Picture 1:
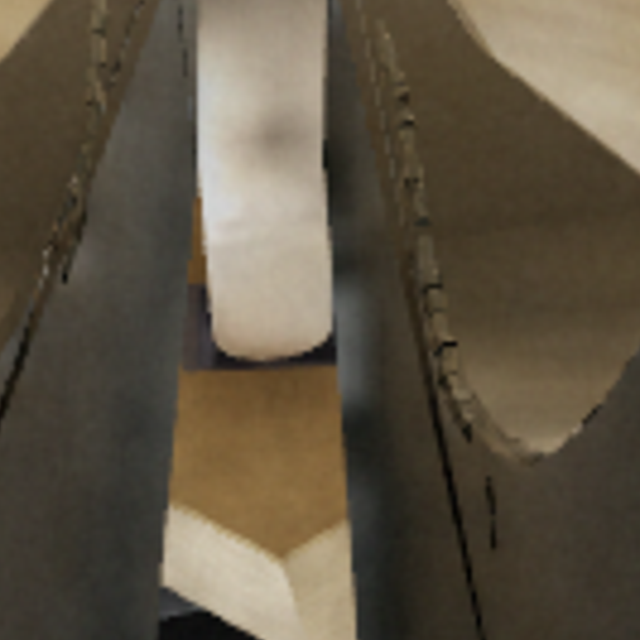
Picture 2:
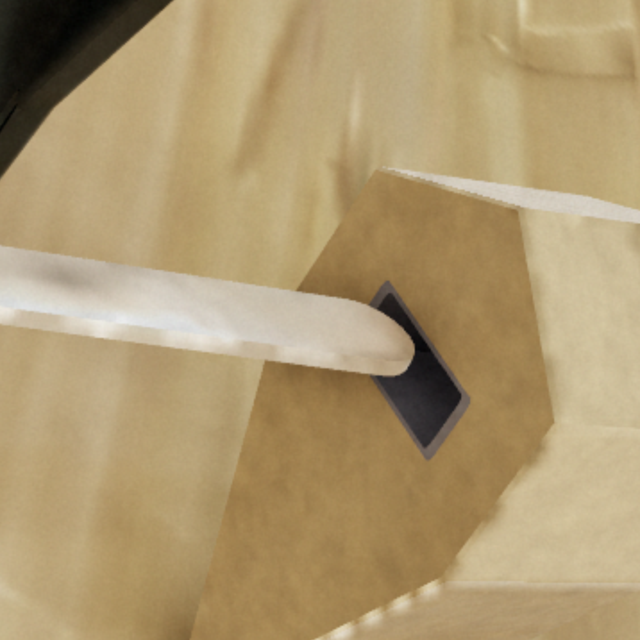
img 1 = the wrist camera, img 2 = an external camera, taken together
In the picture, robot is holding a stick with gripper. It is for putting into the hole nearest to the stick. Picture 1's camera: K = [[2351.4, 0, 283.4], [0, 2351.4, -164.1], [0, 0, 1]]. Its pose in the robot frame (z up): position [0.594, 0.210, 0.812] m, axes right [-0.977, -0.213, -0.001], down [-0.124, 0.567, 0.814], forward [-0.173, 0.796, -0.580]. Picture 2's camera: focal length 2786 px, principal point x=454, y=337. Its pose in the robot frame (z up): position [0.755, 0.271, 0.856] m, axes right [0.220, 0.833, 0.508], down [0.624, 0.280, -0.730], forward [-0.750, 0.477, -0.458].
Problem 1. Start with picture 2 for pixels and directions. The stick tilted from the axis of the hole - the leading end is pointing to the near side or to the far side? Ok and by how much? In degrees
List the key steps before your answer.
If it were straight, the stick would be seen about 47° from end-on
It's seen about 53° from end-on
Its rear end leans 53 - 47 = 6° to the far side, so its leading end points to the near side
Final answer: Near side, 6 deg

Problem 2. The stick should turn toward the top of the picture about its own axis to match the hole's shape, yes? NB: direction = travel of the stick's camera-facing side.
No

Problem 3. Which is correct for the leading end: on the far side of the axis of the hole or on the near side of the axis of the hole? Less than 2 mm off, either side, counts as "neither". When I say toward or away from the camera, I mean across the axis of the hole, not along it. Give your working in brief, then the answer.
Picture 2: leading end at x=405, y=343, hole at x=407, y=369
Picture 1: leading end at x=272, y=349, hole at x=281, y=323
Let g be the gap along the axis, d the offset away from picture 2's camera, and s the offset downward in picture 2
s ≈ -2.5 mm
In picture 2 it looks 0.4 mm out along the axis: 0.73 g + 0.68 d = 0.4
In picture 1 it looks -1.4 mm across the axis (right is positive): 0.9 d - 0.43 s = -1.4
Solving: g = 3.1 mm, d = -2.7 mm
Final answer: Near side

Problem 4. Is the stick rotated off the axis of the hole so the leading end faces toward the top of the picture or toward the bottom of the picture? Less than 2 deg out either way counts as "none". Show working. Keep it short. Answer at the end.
Leading end at x=405, y=343
30 mm back along its center line: x=139, y=304
If it were straight, that would be at x=156, y=321
The difference has a component of 16.1 px toward the top of the picture
At about 11.36 px/mm, that's 16.1 / 11.36 = 1.4 mm
Its rear end leans asin(1.4 / 30) = 3° that way, so its leading end points toward the bottom of the picture
Final answer: Down

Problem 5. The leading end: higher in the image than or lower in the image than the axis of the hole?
Higher

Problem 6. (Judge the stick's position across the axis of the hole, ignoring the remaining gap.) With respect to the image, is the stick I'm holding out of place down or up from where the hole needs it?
up
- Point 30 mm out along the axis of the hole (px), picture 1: x=236, y=163
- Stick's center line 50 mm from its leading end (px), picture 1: x=260, y=36
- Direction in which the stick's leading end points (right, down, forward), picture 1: [0.01, 0.60, 0.80]
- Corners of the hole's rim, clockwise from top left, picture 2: x=389, y=289, x=463, y=397, x=425, y=450, x=353, y=343
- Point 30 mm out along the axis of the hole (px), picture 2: x=162, y=350
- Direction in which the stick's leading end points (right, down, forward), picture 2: [0.77, 0.12, 0.62]
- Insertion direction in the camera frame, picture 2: [0.72, 0.06, 0.69]
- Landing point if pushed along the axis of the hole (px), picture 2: x=428, y=345
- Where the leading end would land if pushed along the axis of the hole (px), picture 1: x=276, y=363
